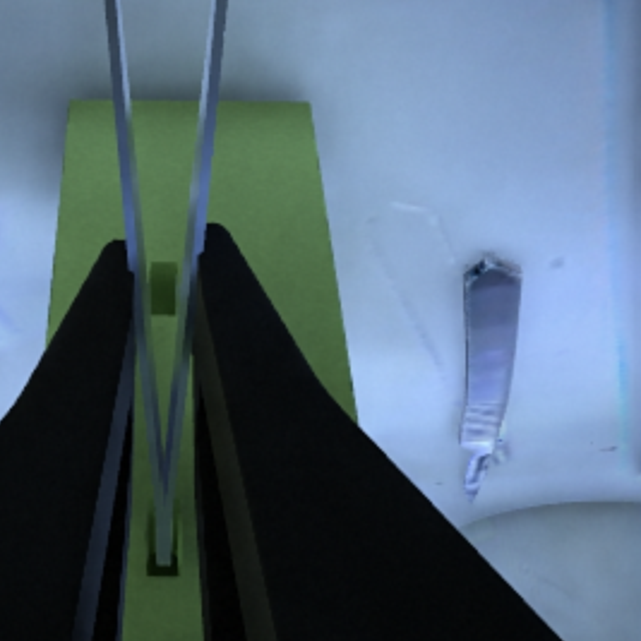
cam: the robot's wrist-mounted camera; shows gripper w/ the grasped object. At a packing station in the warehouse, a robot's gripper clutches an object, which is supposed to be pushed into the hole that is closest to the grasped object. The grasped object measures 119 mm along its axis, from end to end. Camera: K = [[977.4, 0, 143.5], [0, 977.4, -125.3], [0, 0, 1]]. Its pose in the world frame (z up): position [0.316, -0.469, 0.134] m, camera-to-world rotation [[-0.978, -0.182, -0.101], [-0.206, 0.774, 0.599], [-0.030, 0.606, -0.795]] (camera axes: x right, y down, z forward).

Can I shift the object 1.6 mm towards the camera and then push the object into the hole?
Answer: Not yet. That move goes the wrong way. Tilt the object's rear end 5° towards the camera, pivoting on its leading end. Shift the object 1.6 mm away from the camera. Then push it straight in.
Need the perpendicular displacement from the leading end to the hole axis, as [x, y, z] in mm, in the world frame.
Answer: [0.0, 0.0, -1.6]
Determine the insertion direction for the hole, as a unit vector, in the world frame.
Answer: [-0.21, 0.98, 0.00]
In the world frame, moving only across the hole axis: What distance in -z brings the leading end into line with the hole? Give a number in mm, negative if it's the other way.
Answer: 1.6
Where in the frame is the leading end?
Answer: x=163, y=546
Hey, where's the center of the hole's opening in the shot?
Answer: x=163, y=536
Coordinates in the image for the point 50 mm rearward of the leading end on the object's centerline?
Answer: x=163, y=339
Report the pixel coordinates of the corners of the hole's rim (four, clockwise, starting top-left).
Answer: x=145, y=497, x=182, y=498, x=183, y=576, x=144, y=576
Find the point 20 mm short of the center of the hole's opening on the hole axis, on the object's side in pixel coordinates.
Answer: x=165, y=477
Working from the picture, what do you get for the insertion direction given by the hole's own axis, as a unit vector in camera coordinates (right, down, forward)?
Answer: [0.00, 0.79, 0.61]
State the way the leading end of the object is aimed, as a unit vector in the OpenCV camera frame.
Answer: [0.01, 0.84, 0.54]
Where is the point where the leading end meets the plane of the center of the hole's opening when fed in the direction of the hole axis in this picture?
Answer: x=163, y=549
